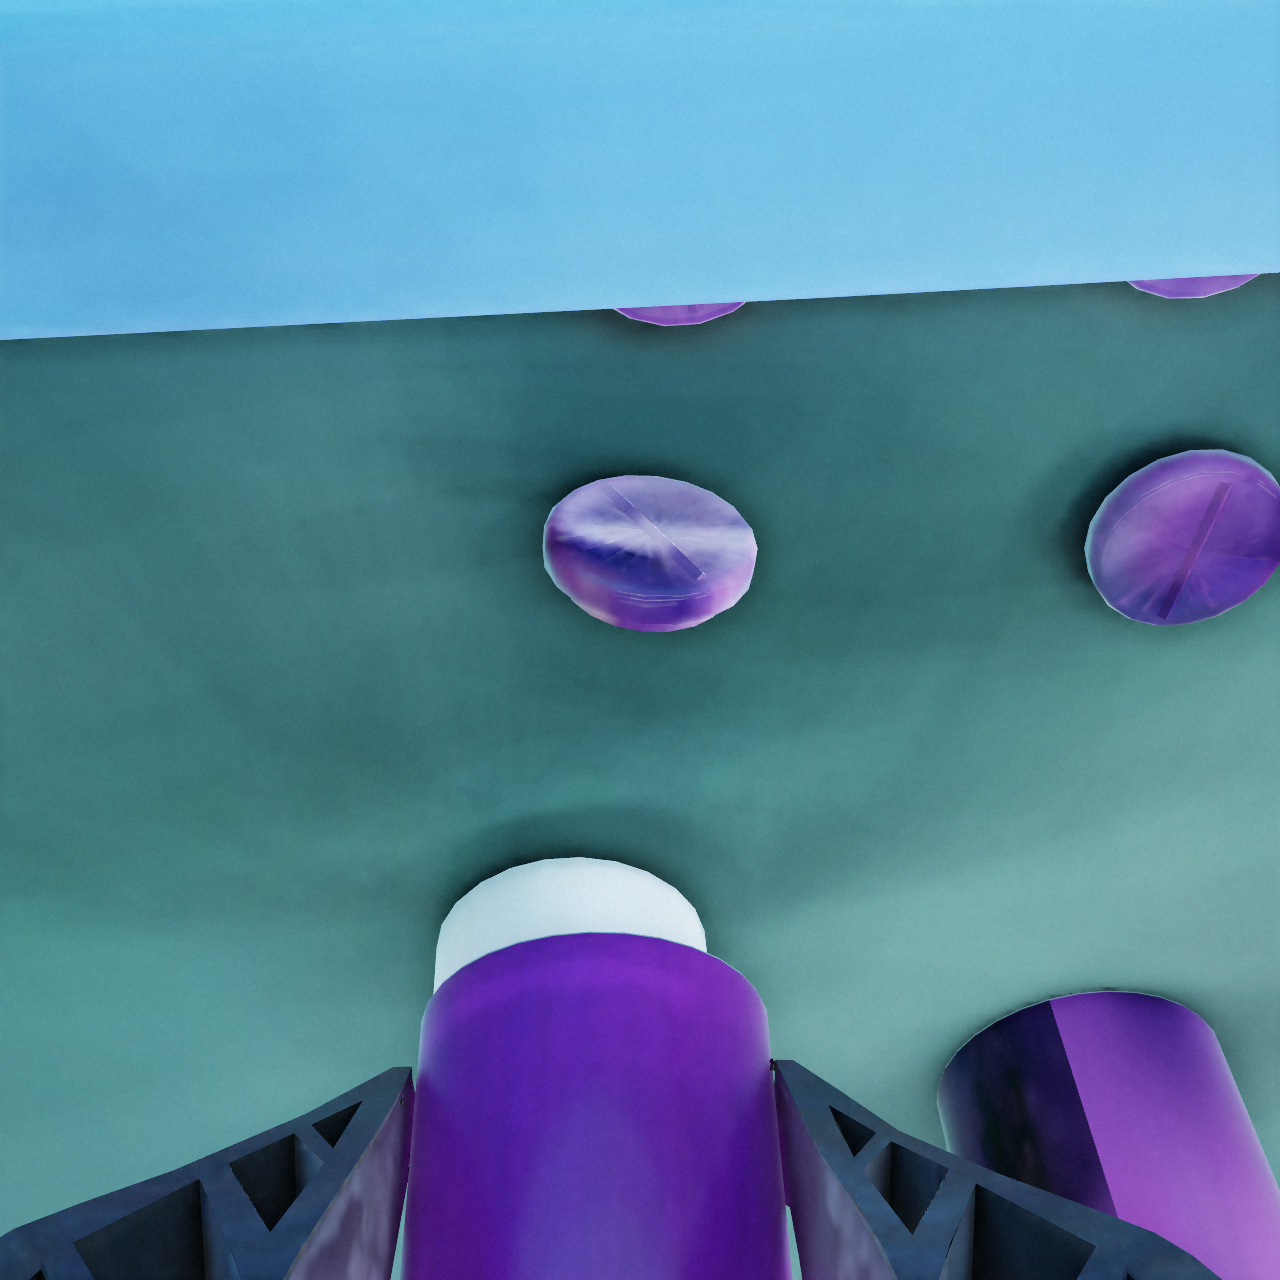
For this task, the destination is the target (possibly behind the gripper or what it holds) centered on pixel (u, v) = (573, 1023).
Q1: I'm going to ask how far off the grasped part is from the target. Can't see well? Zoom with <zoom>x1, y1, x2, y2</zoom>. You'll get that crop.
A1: <zoom>360, 620, 1020, 1280</zoom>
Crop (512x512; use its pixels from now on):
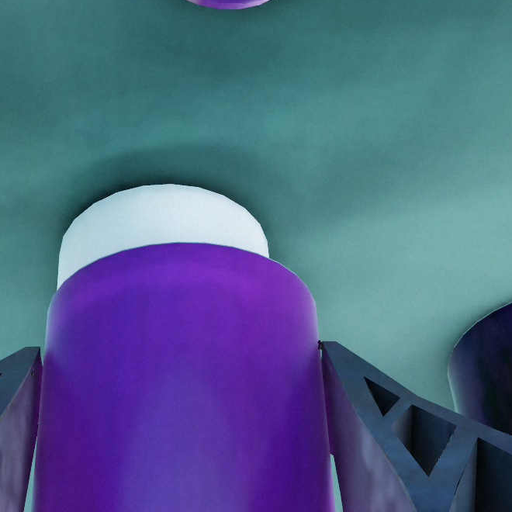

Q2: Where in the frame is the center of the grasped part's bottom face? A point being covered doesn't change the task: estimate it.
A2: [182, 316]

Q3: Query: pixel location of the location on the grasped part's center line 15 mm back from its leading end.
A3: [183, 459]

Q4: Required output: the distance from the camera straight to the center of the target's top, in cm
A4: 12.9 cm

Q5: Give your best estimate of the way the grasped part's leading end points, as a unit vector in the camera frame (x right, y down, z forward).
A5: [-0.03, -0.71, 0.71]

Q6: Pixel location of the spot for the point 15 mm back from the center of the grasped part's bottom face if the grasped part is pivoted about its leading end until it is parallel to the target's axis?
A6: [187, 451]

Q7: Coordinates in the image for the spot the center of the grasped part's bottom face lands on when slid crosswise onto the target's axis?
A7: [166, 335]

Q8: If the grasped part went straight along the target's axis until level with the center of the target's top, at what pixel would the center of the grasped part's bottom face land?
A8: [181, 295]

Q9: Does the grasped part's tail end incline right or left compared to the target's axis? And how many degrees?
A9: Left, 1.3°

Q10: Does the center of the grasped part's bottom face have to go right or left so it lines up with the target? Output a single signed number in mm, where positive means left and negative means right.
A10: +1.7

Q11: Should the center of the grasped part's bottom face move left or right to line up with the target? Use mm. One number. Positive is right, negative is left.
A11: -1.7

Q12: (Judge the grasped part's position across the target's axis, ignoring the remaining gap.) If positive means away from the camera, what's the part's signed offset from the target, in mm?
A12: -3.0 mm

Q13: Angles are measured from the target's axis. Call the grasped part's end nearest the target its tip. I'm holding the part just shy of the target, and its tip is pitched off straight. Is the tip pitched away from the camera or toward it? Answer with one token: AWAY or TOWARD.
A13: TOWARD

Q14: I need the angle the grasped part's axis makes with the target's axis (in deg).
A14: 6.2°
